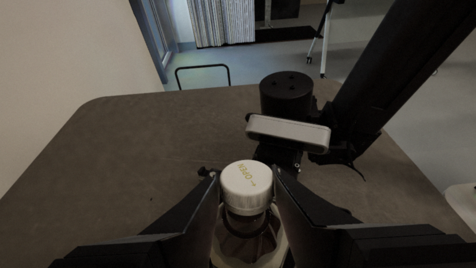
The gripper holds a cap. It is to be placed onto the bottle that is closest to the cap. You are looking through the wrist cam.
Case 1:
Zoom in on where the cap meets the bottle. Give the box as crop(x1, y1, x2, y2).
crop(200, 150, 300, 250)
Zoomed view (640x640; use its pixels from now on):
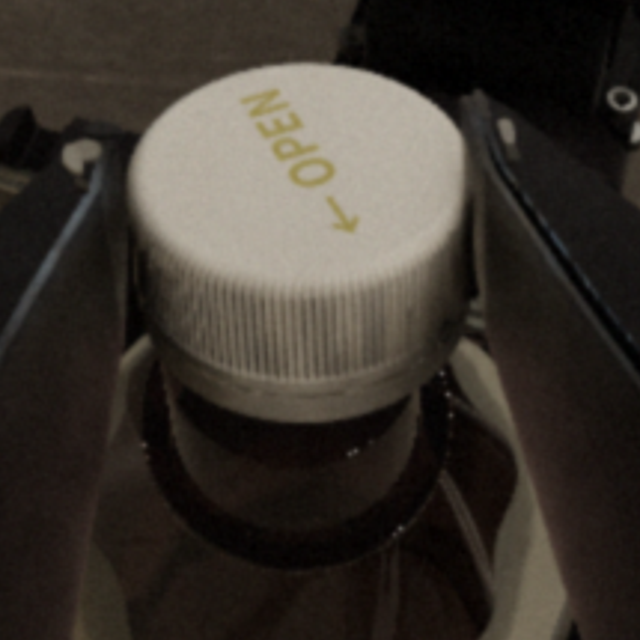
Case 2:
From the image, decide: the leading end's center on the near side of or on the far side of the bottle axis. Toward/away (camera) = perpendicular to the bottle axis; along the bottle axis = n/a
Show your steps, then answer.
Leading end at (305, 288), bottle at (290, 337)
Gap along the axis ≈ 5.5 mm
Pushed straight on, it lands at (306, 319)
Its miss has a component of 17.5 px to the far side
Scale that way ≈ 9.81 px/mm
Offset = 17.5 / 9.81 = 1.8 mm
=> far side
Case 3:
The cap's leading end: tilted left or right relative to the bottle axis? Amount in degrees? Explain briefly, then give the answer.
Leading end at (305, 288)
10 mm back along its center line: (300, 205)
If it were straight, that would be at (302, 227)
The difference has a component of 0.7 px left
At about 11.49 px/mm, that's 0.7 / 11.49 = 0.1 mm
Its top leans asin(0.1 / 10) = 1° that way, so its leading end points right
=> 1 degree right
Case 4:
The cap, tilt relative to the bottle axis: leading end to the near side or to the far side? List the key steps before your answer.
If it were straight, the cap would be seen about 31° from end-on
It's seen about 45° from end-on
Its top leans 45 - 31 = 14° to the far side, so its leading end points to the near side
=> near side
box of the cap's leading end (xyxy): [142, 179, 470, 425]
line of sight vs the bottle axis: 29 degrees
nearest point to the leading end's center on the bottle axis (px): (288, 307)
